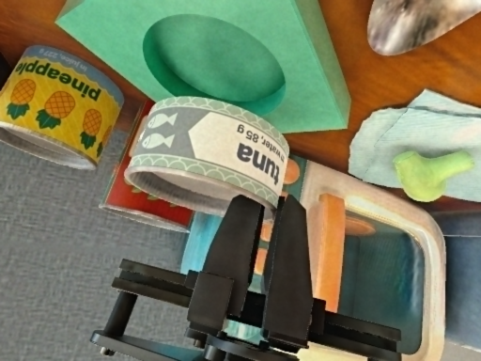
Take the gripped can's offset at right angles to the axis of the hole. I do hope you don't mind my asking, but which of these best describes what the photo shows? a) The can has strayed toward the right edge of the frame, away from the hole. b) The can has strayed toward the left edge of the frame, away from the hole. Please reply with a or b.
a
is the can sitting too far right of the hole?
yes
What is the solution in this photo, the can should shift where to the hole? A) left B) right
A
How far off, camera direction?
6 mm too far from the camera.
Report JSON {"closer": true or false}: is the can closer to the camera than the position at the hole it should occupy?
{"closer": false}
